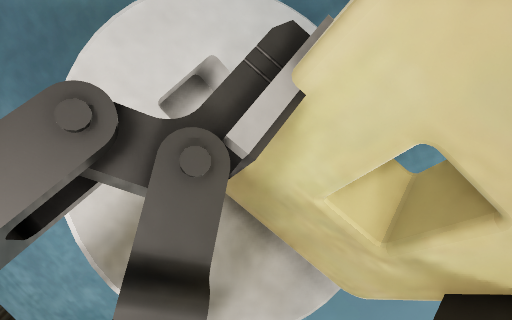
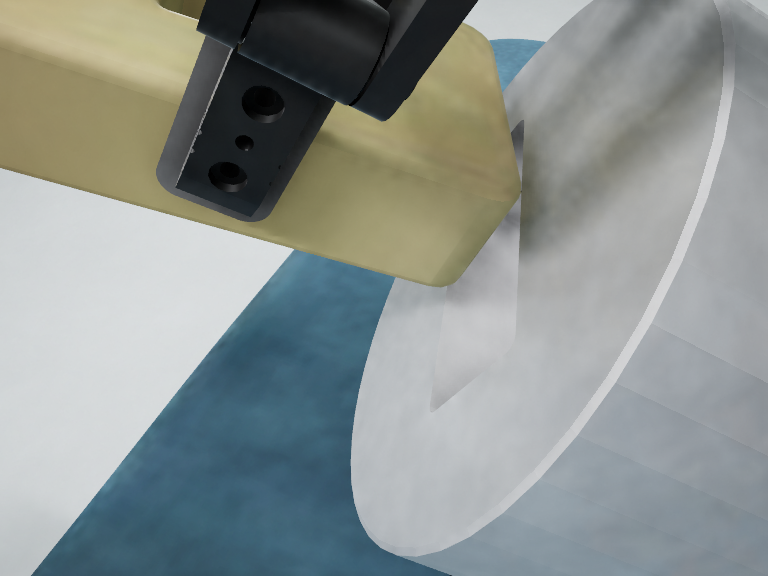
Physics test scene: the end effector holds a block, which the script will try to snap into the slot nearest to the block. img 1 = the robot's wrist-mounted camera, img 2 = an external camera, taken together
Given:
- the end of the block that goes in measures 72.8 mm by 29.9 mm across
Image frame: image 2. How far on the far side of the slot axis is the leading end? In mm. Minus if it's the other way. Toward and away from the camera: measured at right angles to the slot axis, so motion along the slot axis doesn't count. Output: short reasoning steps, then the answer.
Image 2: leading end at (480, 156), slot at (480, 251)
Image 1: leading end at (297, 207), slot at (253, 149)
Let g be the gap along the axis, d the offset away from image 2's camera, and s the offset downward in image 2
s ≈ -19.8 mm
In image 2 it looks 11.1 mm out along the axis: 0.94 g + 0.33 d + 0.02 s = 11.1
In image 1 it looks 7.7 mm out along the axis: 0.47 g + 0.76 d + 0.44 s = 7.7
Solving: g = 5.9 mm, d = 17.9 mm
Answer: +17.9
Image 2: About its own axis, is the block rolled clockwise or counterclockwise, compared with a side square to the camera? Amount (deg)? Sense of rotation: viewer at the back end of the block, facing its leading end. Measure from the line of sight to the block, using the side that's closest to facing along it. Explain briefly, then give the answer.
Across its leading end, its midline runs from (453, 198) to (510, 108)
Square to the camera, that would run from (459, 211) to (502, 98)
So it's rolled about 32° clockwise
Answer: 32 degrees clockwise
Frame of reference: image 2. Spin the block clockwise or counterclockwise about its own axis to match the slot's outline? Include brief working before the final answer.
Across its leading end, its midline runs from (453, 198) to (510, 108)
Matched to the slot, that would run from (453, 196) to (511, 110)
So it's rolled about 3° counterclockwise
Answer: clockwise
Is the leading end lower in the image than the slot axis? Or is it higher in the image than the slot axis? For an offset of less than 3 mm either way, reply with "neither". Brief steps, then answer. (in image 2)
Leading end at (480, 156), slot at (480, 251)
Gap along the axis ≈ 6.0 mm
Pushed straight in, it lands at (500, 167)
Its miss has a component of 83.8 px toward the top of the picture
Scale that way ≈ 4.23 px/mm
Offset = 83.8 / 4.23 = 19.8 mm
Answer: higher
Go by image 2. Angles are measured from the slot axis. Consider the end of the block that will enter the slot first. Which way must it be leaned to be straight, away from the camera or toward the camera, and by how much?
Toward the camera, 4°
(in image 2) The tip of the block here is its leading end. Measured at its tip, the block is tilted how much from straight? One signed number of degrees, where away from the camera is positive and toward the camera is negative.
+4°
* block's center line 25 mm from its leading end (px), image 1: (335, 192)
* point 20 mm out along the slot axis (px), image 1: (279, 139)
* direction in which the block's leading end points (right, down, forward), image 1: [-0.39, 0.30, 0.87]
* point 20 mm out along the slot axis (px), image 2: (405, 213)
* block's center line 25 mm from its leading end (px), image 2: (387, 122)
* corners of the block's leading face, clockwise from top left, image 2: (497, 43), (528, 195), (460, 285), (448, 129)
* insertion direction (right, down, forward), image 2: [0.88, 0.42, 0.23]
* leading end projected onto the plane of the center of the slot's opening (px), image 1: (288, 207)
